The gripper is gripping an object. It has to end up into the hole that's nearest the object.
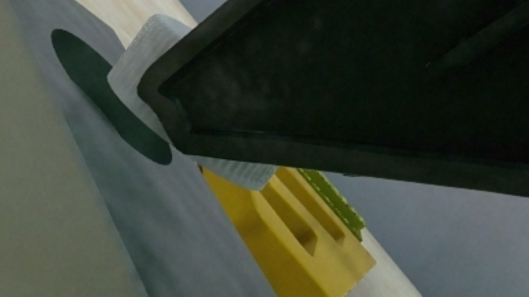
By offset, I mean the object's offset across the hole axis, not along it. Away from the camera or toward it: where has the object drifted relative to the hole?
Toward it
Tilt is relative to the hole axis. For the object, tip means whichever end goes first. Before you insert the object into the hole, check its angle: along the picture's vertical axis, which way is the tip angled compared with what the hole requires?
Down
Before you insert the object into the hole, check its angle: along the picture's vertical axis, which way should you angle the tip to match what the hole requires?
Up
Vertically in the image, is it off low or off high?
Low
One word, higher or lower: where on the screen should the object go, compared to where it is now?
higher
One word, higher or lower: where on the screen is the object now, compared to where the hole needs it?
lower
